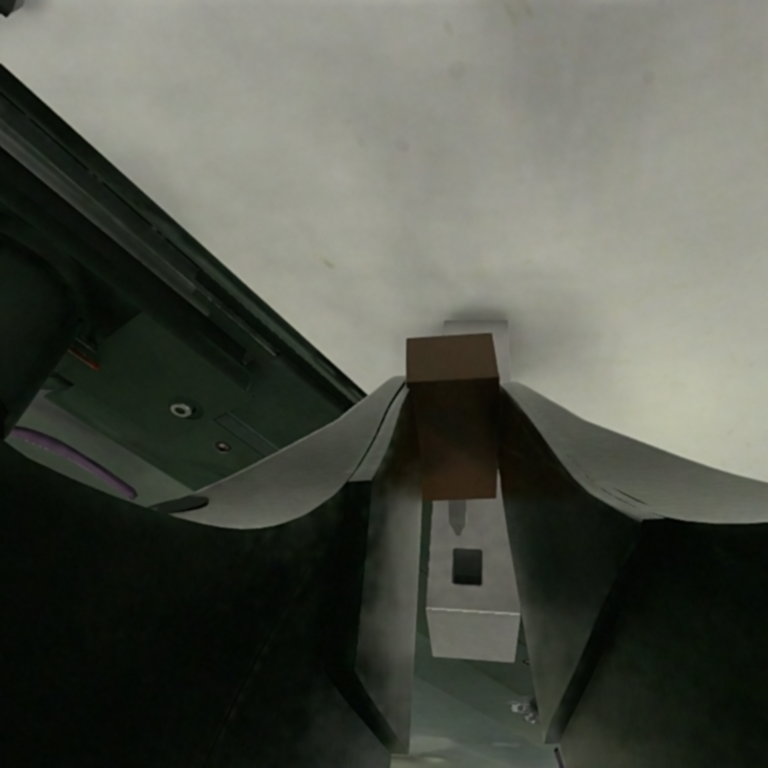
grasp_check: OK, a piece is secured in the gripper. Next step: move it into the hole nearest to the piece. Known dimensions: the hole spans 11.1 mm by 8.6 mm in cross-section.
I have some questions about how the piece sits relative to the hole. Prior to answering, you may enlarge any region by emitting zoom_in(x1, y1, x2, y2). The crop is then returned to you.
zoom_in(290, 400, 590, 700)
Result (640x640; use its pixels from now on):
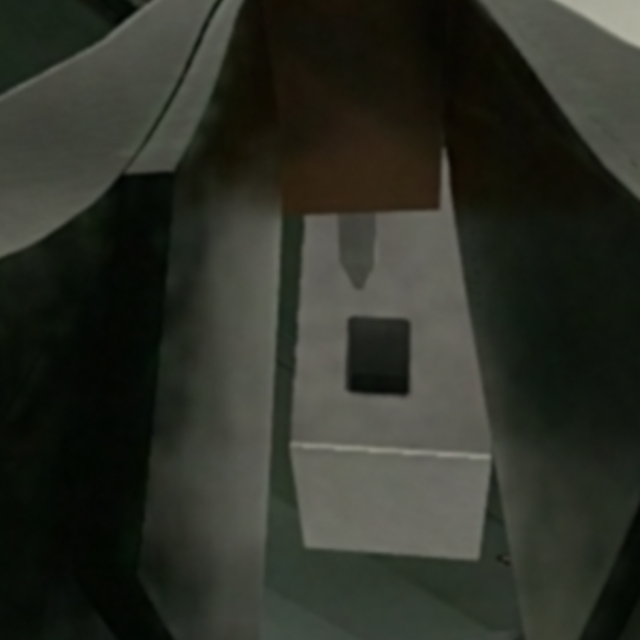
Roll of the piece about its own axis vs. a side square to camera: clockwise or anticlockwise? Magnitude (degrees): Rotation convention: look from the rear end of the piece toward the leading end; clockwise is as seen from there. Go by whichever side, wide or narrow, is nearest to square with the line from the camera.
Anticlockwise, 1 degree
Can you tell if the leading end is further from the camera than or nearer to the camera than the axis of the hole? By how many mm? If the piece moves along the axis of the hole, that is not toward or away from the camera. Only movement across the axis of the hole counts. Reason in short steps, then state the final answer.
Leading end at x=358, y=276, hole at x=378, y=355
Gap along the axis ≈ 31.3 mm
Pushed straight in, it lands at x=364, y=396
Its miss has a component of 41.5 px nearer to the camera
Scale that way ≈ 7.13 px/mm
Offset = 41.5 / 7.13 = 5.8 mm
Answer: Nearer, 5.8 mm
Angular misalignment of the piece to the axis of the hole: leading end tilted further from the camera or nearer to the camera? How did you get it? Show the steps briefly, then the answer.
If it were straight, the piece would be seen about 29° from end-on
It's seen about 35° from end-on
Its rear end leans 35 - 29 = 6° further from the camera, so its leading end points nearer to the camera
Answer: Nearer
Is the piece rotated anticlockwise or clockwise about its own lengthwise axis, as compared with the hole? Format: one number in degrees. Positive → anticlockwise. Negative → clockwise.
+5
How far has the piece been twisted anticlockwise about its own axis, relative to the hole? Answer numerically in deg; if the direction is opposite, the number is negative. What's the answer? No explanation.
+5
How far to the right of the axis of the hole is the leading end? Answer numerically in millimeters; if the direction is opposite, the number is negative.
-2.0
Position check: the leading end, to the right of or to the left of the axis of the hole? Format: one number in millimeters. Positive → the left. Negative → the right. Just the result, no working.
+2.0
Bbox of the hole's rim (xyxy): [344, 315, 410, 396]
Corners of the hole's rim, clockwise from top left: x=347, y=315, x=410, y=318, x=410, y=396, x=344, y=392
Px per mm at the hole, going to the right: 7.5
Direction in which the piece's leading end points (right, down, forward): [0.11, 0.75, 0.66]
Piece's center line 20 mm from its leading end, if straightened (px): x=354, y=178
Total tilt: 5 degrees
